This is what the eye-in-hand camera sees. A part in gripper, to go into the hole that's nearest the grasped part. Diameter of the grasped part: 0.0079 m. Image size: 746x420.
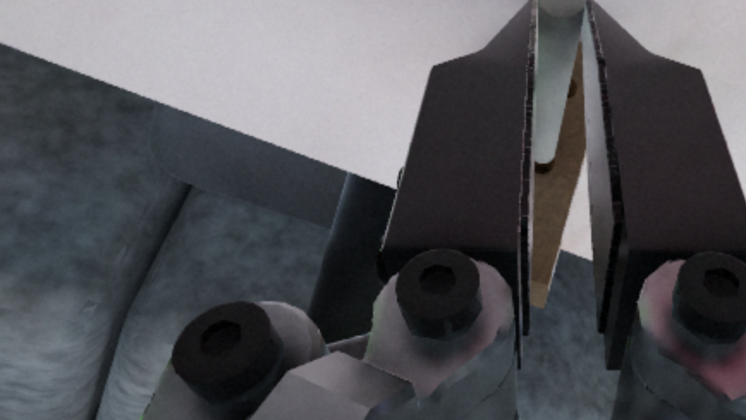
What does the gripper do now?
Tilt the part's rear end 15.4° farther from the camera, pivoting on its leading end. Then guide it straight in.
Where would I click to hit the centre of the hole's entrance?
[541, 160]
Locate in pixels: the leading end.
[543, 152]
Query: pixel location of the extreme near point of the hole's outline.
[540, 173]
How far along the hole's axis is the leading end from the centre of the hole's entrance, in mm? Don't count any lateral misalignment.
6.3 mm
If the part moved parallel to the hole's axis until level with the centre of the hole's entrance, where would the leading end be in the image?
[542, 161]
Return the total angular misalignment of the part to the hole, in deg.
15.4
